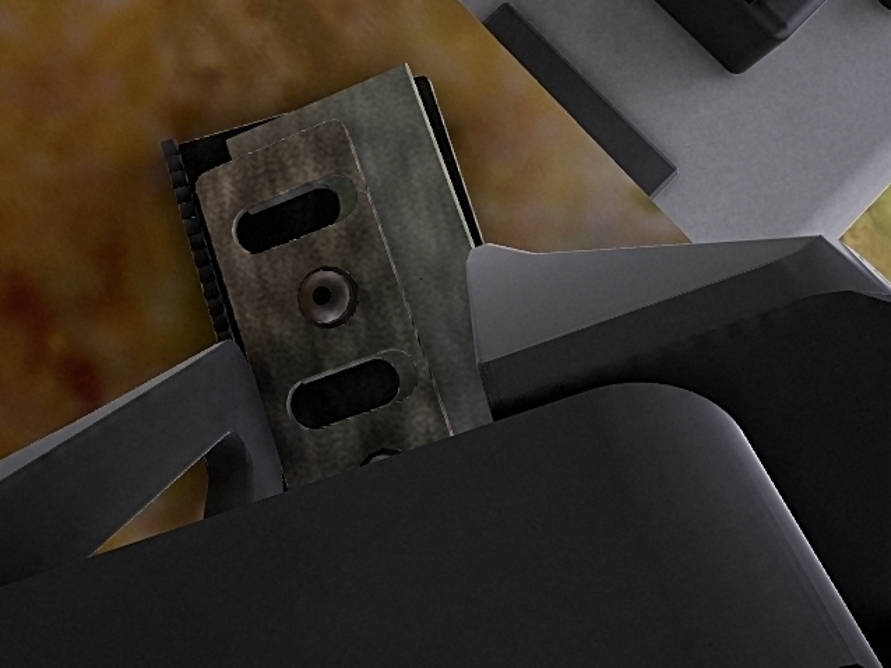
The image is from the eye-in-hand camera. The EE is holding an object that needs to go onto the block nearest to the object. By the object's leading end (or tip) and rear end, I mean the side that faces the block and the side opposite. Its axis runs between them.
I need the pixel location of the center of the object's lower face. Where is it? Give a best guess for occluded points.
(389, 379)
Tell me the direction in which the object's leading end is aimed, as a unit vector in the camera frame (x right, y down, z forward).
[0.25, 0.12, 0.96]
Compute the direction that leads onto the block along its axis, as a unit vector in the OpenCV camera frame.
[-0.04, 0.14, 0.99]
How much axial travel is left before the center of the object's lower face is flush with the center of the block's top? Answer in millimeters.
Unclear when looking along the axis: about 1 to 16 mm. A look from the side would settle it.
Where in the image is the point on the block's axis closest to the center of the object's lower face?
(386, 380)
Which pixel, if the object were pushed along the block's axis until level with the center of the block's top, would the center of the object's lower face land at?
(385, 380)
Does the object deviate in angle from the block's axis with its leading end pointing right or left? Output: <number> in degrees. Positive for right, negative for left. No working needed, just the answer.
16.8
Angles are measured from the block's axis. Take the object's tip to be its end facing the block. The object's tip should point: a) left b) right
a
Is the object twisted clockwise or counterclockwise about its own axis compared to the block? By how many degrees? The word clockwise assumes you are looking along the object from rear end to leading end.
counterclockwise, 0.4 deg
